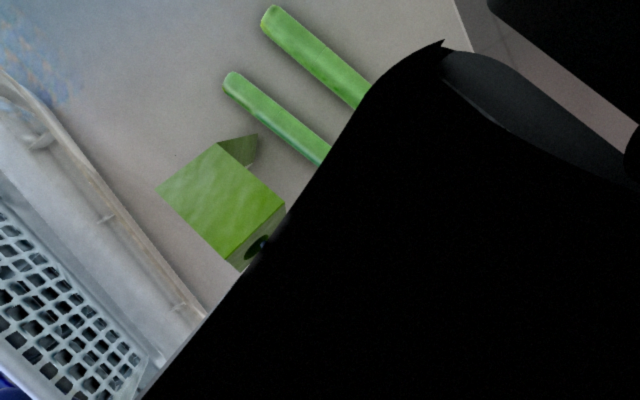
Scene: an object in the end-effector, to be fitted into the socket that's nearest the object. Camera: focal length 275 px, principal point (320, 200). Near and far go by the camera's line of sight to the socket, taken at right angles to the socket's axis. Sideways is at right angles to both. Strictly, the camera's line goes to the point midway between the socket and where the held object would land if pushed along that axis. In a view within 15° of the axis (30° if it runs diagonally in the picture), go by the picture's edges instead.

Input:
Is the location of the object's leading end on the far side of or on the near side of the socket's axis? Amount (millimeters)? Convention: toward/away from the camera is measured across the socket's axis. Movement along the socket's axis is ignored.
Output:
7.6 mm to the near side
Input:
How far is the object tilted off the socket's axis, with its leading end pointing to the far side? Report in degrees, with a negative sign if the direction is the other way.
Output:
0
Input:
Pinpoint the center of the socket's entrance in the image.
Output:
(256, 247)
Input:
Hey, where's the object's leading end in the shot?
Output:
(262, 242)
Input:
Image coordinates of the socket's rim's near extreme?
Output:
(252, 243)
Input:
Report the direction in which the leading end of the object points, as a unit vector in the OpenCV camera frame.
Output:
[-0.76, -0.61, 0.23]
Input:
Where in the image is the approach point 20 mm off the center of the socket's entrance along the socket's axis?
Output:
(288, 277)
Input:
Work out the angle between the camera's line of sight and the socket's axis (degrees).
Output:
73
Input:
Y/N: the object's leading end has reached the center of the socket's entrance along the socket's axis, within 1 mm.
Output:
no
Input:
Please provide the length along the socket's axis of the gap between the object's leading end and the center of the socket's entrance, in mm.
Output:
3.0
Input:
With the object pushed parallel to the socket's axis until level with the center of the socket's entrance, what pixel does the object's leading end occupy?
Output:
(257, 238)
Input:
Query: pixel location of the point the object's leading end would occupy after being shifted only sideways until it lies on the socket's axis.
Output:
(261, 251)
